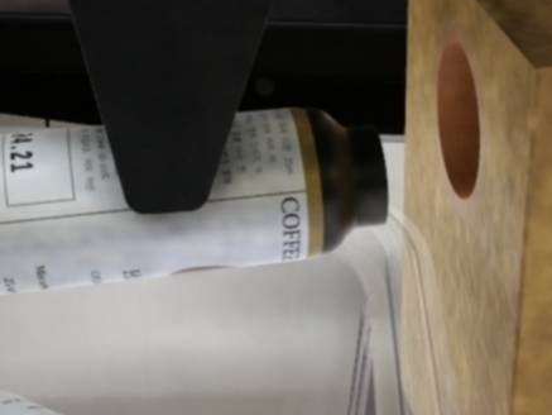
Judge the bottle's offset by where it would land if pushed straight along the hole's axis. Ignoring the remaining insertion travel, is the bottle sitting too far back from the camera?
No.

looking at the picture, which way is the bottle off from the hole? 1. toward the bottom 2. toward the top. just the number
1

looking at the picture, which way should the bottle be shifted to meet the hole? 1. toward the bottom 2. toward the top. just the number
2
